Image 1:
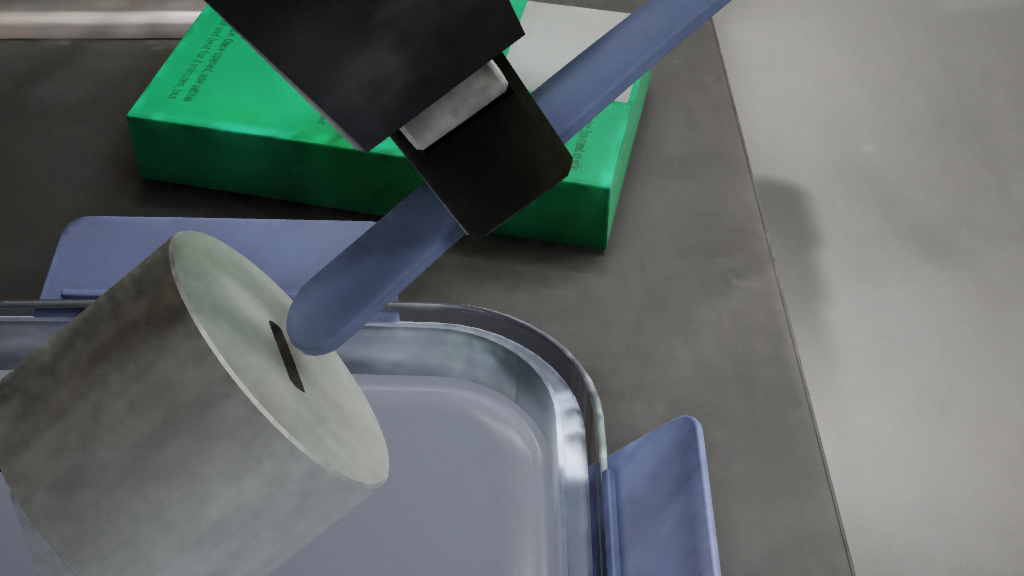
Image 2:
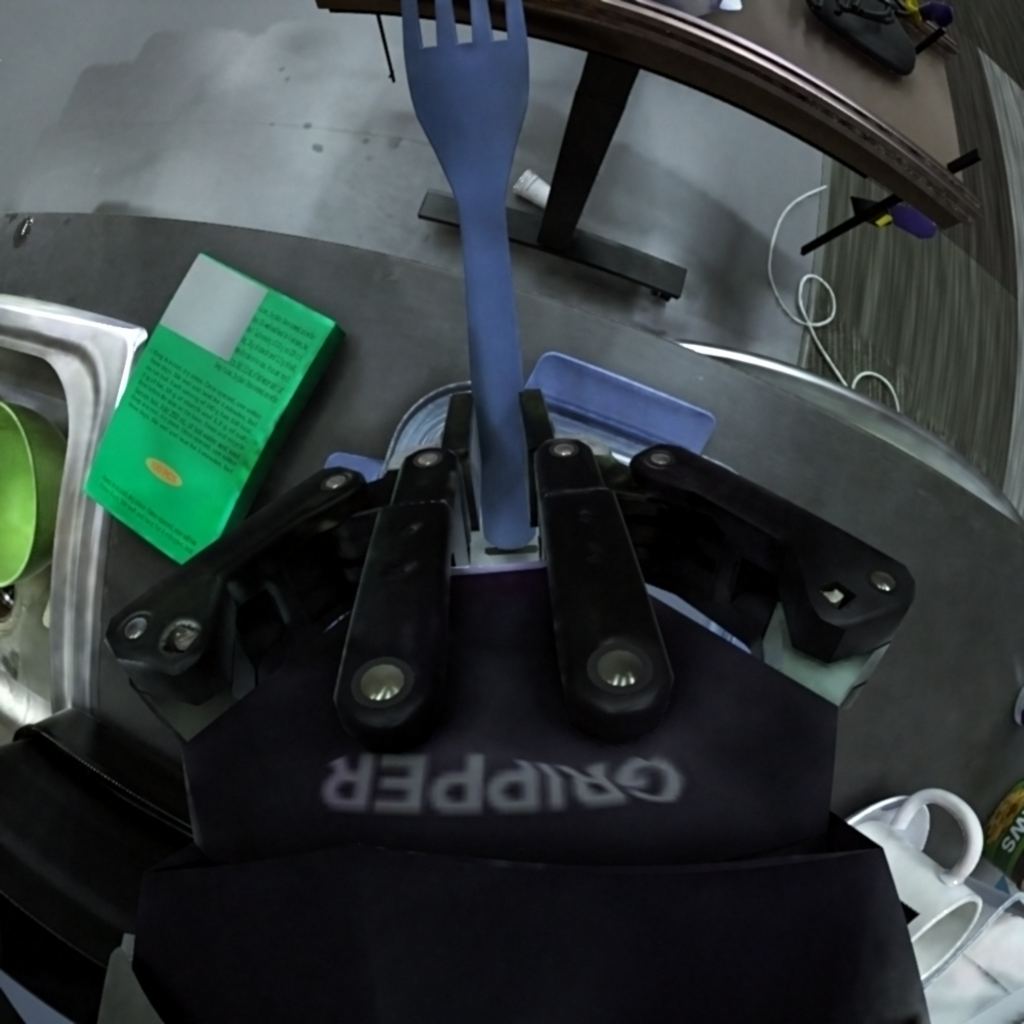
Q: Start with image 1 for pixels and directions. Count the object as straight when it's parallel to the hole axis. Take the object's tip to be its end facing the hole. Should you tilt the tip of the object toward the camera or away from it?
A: away
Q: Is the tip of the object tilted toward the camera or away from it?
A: toward
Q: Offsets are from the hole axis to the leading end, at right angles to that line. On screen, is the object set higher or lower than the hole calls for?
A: higher
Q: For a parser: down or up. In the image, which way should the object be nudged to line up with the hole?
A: down
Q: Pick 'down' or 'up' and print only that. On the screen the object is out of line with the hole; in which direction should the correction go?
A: down
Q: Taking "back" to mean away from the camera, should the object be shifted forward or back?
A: back
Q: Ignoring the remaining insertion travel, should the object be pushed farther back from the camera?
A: Yes.
